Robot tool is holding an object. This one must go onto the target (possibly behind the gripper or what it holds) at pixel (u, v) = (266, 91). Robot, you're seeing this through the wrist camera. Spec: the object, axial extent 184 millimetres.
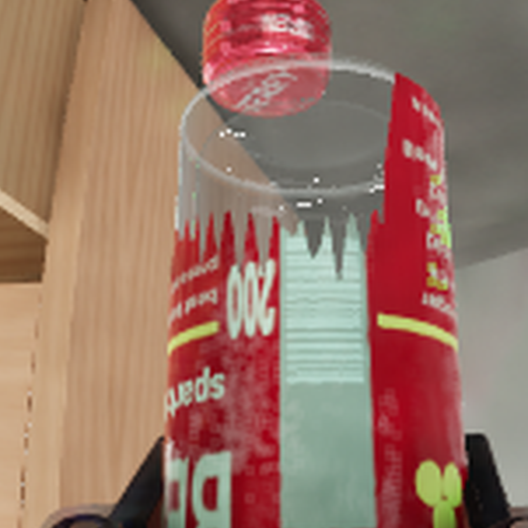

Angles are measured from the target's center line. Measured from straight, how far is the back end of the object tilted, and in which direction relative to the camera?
3°, toward the camera
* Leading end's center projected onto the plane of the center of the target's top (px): (310, 92)
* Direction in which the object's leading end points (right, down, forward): [-0.02, -0.84, 0.54]
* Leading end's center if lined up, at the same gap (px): (265, 118)
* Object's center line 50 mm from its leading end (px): (312, 351)
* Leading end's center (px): (310, 118)

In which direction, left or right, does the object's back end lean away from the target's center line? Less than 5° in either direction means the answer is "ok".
ok
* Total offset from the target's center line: 9.4 mm
